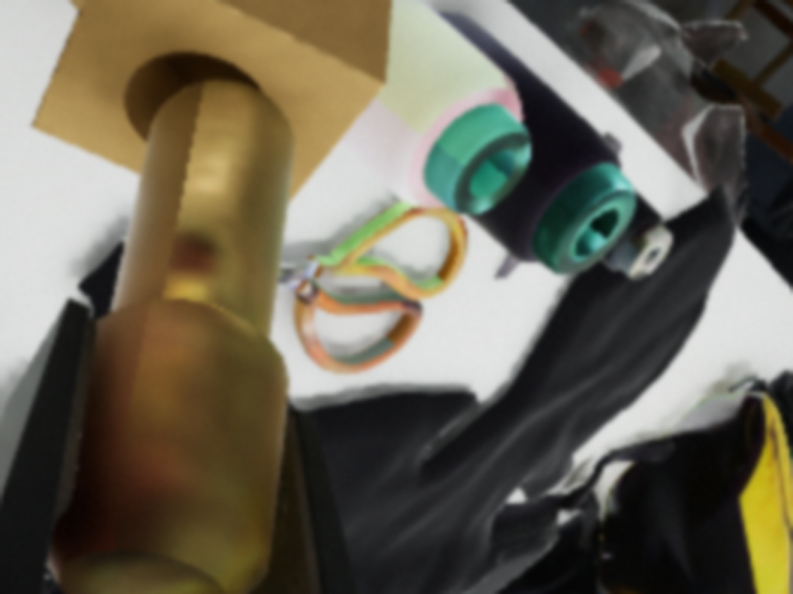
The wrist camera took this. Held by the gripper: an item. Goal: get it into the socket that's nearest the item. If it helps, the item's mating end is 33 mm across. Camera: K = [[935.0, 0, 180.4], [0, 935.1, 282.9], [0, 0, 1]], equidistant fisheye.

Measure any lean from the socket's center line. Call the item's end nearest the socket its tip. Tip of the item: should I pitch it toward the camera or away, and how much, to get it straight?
Toward, 9°
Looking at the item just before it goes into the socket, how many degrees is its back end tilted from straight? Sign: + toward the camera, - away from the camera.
+9°
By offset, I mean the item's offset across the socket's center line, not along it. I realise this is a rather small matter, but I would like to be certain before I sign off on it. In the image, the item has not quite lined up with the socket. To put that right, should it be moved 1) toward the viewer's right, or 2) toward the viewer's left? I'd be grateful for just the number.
2
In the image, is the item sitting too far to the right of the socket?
Yes
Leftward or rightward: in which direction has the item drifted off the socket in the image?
Rightward
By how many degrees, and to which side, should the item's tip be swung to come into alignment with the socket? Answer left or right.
3 degrees, right
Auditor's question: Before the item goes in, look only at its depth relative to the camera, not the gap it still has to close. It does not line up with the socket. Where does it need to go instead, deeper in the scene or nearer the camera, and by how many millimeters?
Nearer the camera, 3 mm
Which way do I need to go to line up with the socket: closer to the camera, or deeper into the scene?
Closer to the camera.
